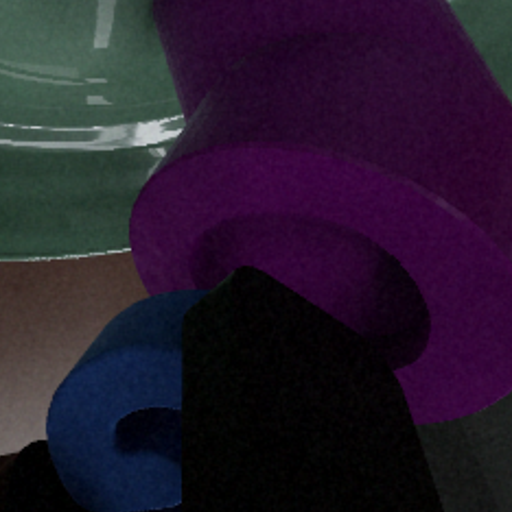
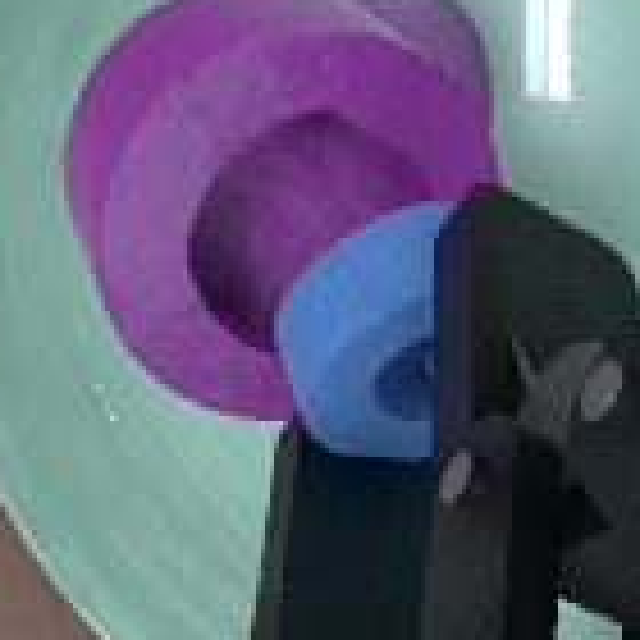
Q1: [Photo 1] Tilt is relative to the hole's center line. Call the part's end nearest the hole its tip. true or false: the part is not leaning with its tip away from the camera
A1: false
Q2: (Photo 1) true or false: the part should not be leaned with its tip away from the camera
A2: true
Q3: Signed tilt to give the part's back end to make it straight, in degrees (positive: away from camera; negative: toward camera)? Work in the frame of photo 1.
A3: +23°
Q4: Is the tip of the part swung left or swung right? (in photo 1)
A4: It's swung left.
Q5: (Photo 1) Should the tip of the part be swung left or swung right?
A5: It should be swung right.
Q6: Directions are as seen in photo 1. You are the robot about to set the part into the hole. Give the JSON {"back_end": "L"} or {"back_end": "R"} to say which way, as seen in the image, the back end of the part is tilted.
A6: {"back_end": "R"}
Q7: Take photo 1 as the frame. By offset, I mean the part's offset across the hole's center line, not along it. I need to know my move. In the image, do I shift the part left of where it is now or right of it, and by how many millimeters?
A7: Right of it, 5.2 mm
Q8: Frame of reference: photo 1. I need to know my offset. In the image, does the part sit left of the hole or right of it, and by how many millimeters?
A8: Left of it, 5.2 mm
